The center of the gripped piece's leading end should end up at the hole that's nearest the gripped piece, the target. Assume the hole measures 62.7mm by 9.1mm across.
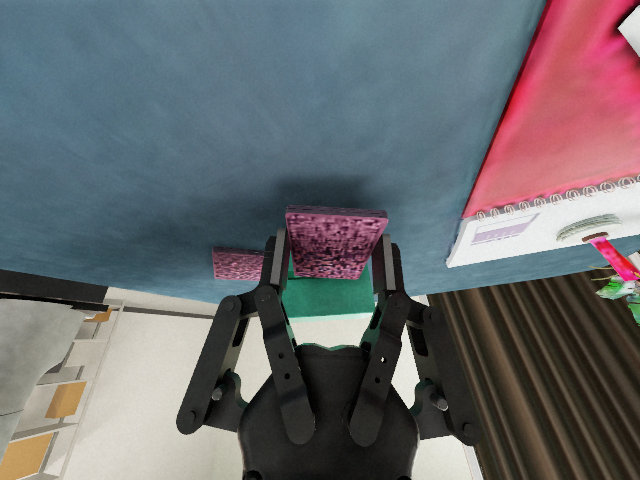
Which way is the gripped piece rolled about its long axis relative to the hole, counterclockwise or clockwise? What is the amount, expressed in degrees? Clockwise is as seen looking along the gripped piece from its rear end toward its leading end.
Clockwise, 7°
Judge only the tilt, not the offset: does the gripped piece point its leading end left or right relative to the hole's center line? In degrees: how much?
Right, 4°
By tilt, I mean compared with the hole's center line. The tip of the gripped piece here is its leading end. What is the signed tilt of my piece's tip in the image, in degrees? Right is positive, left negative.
4°
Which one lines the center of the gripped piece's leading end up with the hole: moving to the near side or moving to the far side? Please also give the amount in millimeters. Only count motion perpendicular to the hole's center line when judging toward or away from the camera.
Far side, 2.8 mm
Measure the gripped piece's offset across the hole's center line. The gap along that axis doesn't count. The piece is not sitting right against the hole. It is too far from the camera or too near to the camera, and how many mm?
Too near to the camera, by 2.8 mm.
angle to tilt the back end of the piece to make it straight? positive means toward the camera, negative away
+4°
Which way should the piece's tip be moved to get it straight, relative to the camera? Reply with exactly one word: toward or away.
away
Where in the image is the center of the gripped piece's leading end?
(326, 275)
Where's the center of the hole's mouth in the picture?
(318, 274)
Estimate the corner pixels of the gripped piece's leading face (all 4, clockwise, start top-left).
(295, 270), (357, 273), (357, 279), (294, 276)
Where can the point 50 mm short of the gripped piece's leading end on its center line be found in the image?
(331, 247)
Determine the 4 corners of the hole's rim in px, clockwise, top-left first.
(286, 271), (348, 268), (349, 277), (286, 280)
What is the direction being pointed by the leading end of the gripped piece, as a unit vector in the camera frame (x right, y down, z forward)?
[-0.04, 0.55, 0.84]
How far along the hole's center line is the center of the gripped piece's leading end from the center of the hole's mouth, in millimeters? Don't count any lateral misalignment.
Unclear from this far: roughly 9 to 30 mm. A closer look would help.
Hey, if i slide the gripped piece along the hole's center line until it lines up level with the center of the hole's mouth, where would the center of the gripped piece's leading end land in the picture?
(324, 279)
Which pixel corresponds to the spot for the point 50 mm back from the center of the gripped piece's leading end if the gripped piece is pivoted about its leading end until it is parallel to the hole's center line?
(334, 253)
